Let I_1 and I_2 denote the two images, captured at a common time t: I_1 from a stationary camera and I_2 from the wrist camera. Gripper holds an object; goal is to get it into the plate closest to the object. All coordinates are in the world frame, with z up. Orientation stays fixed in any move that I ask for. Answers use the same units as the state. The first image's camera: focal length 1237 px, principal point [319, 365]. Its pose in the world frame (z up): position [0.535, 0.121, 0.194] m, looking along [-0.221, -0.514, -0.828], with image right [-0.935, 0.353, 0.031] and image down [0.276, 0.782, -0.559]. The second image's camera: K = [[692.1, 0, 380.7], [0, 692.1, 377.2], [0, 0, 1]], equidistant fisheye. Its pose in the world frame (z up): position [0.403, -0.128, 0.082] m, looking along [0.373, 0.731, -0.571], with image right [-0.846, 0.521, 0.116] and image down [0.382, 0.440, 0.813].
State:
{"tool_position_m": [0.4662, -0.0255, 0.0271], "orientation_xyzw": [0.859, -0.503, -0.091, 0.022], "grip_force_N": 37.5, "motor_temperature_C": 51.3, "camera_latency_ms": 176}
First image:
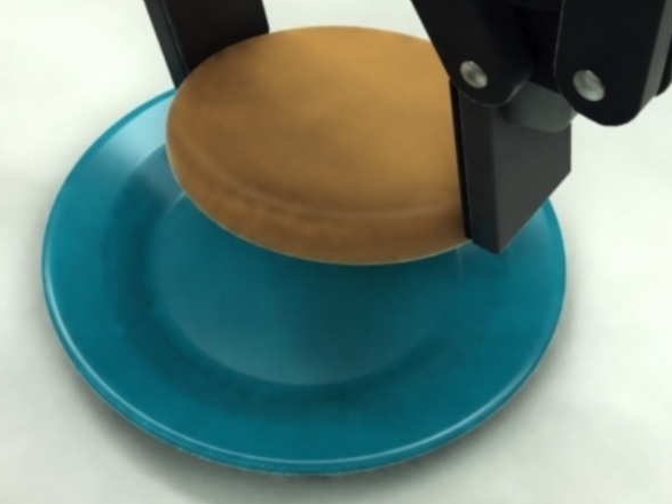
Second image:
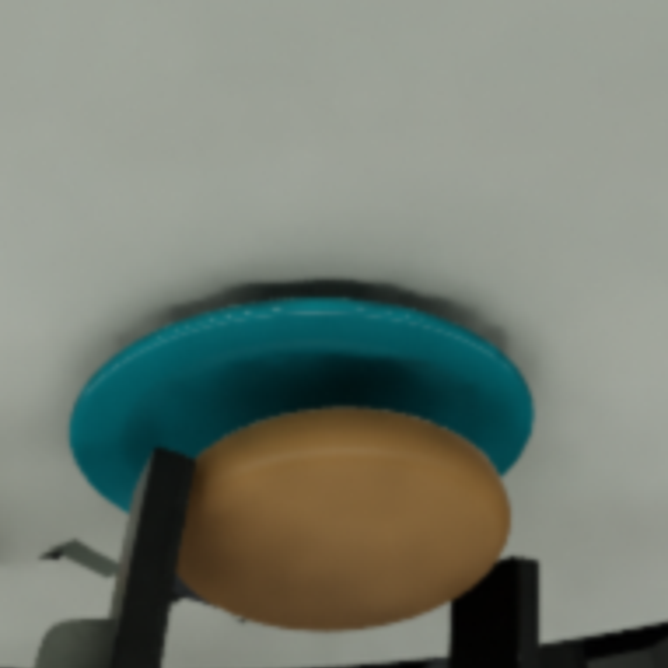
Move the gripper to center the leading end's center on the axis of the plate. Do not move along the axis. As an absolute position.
[0.4753, -0.0229, 0.0271]
